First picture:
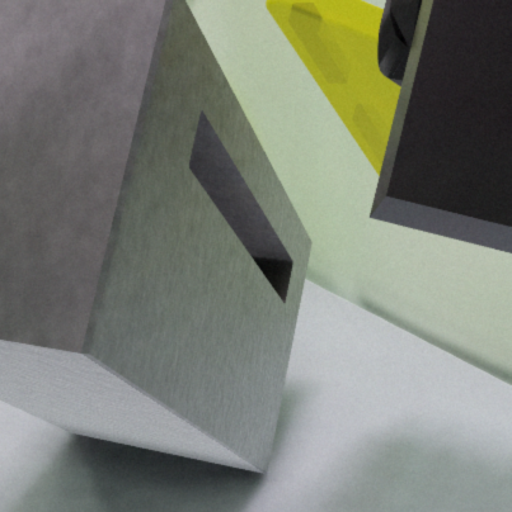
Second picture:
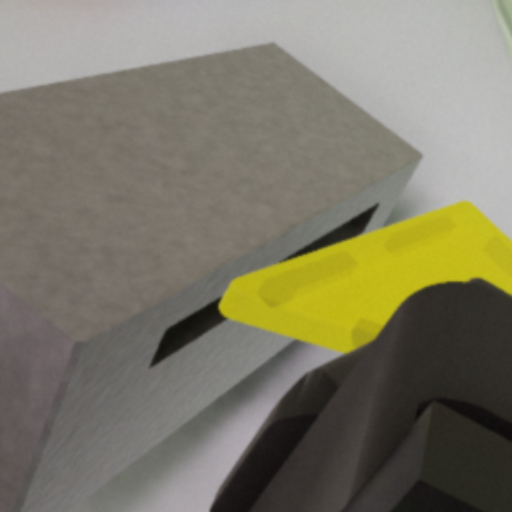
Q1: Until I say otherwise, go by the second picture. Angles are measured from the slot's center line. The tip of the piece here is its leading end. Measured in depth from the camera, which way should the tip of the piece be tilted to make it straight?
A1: Toward the camera
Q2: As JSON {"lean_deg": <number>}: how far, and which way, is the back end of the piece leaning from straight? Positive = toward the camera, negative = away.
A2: {"lean_deg": 6}
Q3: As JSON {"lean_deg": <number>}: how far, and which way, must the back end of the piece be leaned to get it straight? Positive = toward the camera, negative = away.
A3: {"lean_deg": -6}
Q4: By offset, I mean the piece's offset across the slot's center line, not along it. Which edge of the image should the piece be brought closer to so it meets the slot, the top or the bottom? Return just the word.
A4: bottom
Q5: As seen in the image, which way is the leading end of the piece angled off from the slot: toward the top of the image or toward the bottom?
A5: top
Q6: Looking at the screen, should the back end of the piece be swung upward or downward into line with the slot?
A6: upward
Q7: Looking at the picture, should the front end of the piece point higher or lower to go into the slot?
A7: lower
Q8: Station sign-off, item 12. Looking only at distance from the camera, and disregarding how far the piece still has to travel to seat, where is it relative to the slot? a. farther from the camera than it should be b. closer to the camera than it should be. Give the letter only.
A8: b
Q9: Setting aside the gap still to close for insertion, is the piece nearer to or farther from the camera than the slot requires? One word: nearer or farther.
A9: nearer
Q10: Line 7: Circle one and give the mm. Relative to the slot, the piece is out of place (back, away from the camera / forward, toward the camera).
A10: Forward, toward the camera, 19 mm
